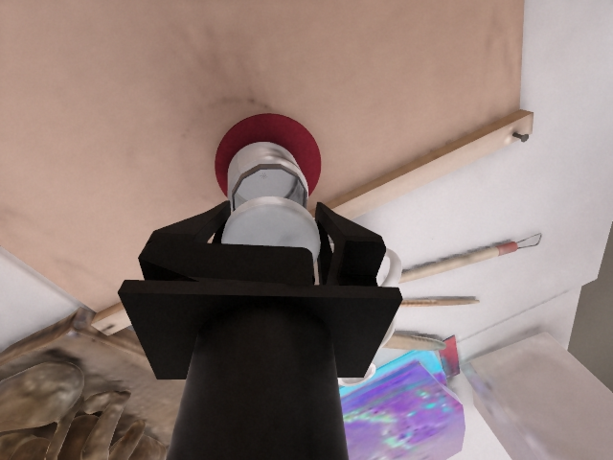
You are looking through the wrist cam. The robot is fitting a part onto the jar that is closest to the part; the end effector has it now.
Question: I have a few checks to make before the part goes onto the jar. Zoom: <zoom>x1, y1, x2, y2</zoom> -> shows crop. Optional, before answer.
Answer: <zoom>120, 110, 330, 320</zoom>
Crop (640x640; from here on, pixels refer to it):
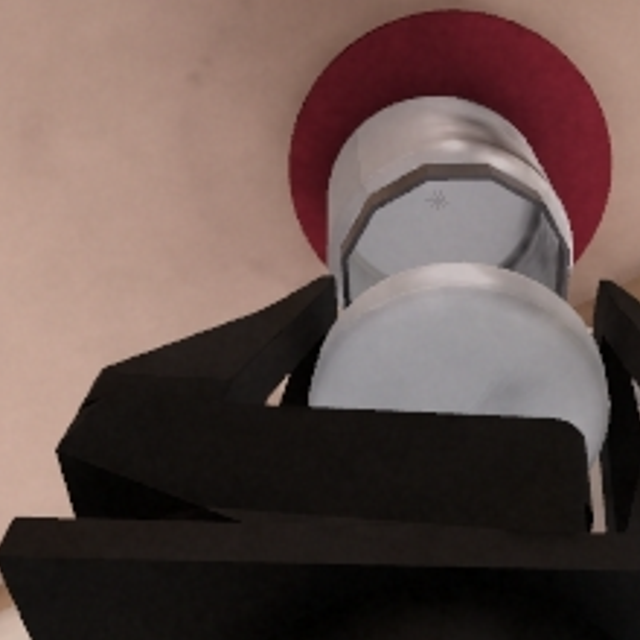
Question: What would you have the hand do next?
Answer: Swing the part's rear end 8° right and 3° to the far side, pivoting on its leading end. Shift the part 4.7 mm right and 9.7 mm to the near side. Then guide it straight on.
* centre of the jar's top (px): (458, 283)
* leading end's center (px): (462, 393)
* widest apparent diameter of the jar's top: 232 px
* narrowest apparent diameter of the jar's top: 205 px
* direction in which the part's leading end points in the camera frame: [-0.07, -0.52, 0.85]
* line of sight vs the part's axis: 33°
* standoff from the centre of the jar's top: 30.1 mm
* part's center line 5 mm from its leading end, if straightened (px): (465, 407)
